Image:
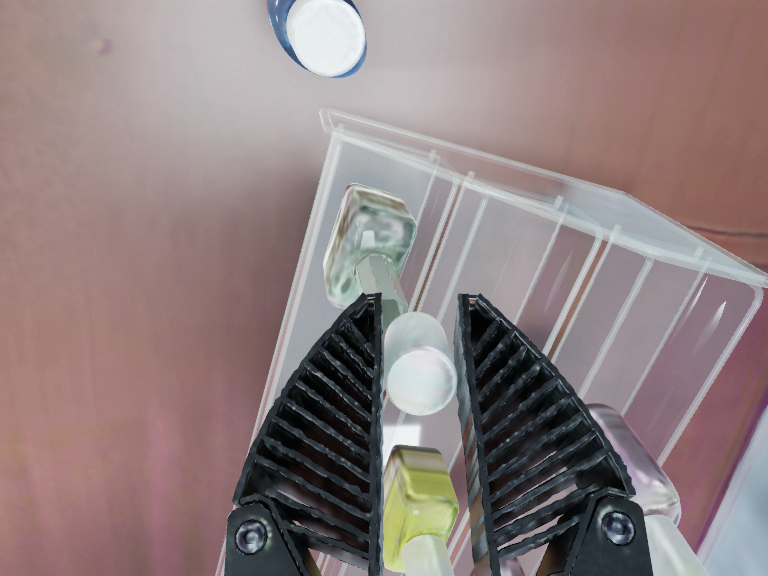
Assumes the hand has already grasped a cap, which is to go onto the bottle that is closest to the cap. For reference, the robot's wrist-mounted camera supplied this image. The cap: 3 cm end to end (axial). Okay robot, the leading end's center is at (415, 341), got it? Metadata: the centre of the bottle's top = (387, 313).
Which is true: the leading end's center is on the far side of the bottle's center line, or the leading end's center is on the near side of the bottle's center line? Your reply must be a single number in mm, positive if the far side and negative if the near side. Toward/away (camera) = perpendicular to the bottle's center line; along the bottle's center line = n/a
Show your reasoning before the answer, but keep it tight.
Leading end at (415, 341), bottle at (387, 313)
Gap along the axis ≈ 8.3 mm
Pushed straight on, it lands at (409, 325)
Its miss has a component of 18.9 px to the far side
Scale that way ≈ 3.16 px/mm
Offset = 18.9 / 3.16 = 6.0 mm
Answer: 6.0
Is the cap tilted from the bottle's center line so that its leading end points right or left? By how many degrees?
4° right
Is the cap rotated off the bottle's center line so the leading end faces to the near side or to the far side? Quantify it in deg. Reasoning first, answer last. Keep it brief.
Leading end at (415, 341)
30 mm back along its center line: (421, 382)
If it were straight, that would be at (441, 412)
The difference has a component of 30.8 px to the near side
At about 3.69 px/mm, that's 30.8 / 3.69 = 8.3 mm
Its back end leans asin(8.3 / 30) = 16° that way, so its leading end points to the far side
Answer: 16° to the far side
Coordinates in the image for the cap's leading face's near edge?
(406, 312)
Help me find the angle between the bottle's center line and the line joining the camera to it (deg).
30
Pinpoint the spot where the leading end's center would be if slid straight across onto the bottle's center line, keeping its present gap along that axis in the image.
(391, 328)
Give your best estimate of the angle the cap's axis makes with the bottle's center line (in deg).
17
